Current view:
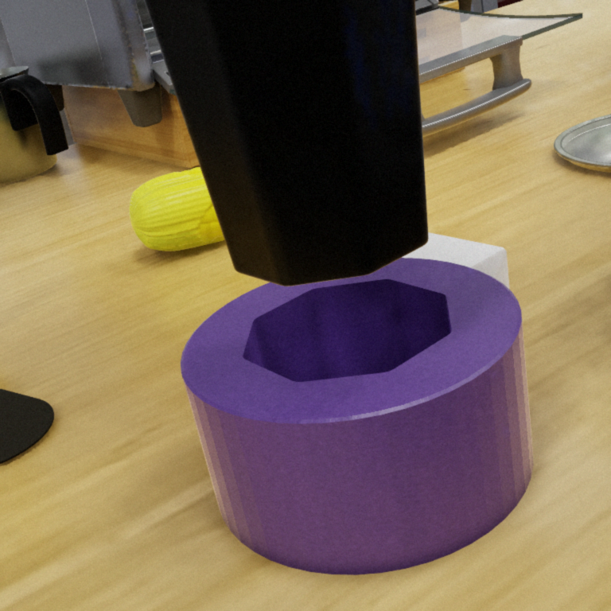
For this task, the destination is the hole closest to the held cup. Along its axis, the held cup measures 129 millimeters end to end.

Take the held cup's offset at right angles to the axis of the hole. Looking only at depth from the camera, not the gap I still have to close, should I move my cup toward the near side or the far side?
Toward the far side.
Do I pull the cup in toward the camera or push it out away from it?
Push it out away from the camera, 15.3 mm.
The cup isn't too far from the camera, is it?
No, it isn't.
